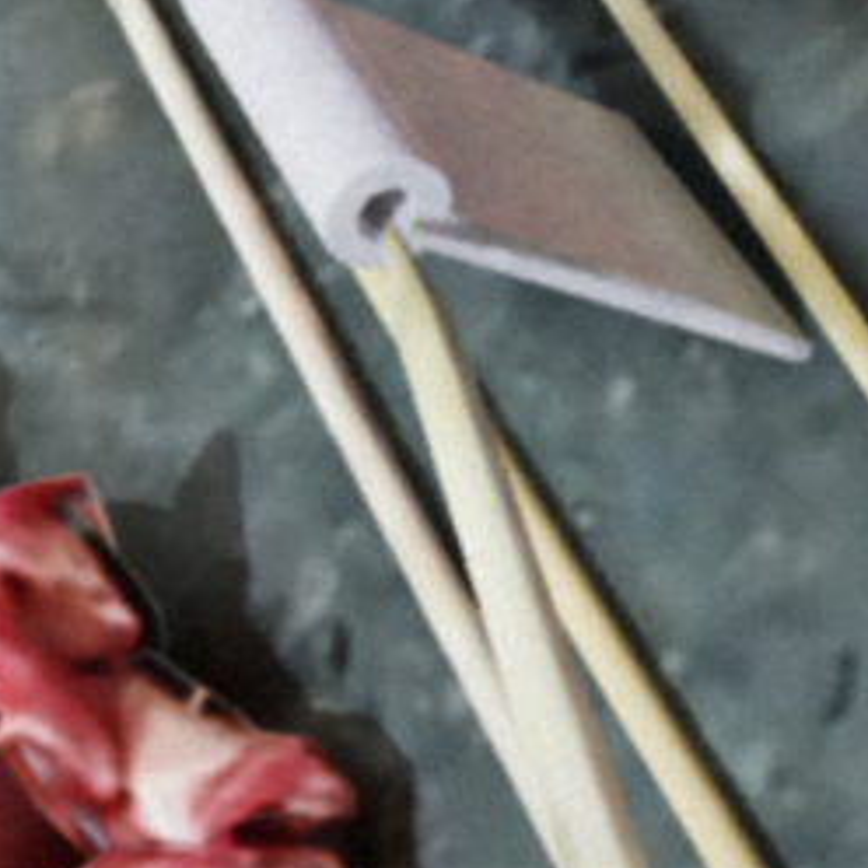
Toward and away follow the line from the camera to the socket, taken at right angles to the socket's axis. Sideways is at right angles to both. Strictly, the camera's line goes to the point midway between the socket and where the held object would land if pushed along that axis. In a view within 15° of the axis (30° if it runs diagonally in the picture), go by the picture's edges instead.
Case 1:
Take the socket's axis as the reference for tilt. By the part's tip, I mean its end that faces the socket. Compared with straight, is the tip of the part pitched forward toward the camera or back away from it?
The tip is pitched back away from the camera.

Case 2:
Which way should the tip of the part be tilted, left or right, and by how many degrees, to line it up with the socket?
Left, 7 degrees

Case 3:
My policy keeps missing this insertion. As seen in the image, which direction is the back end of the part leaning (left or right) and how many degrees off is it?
Left, 7 degrees
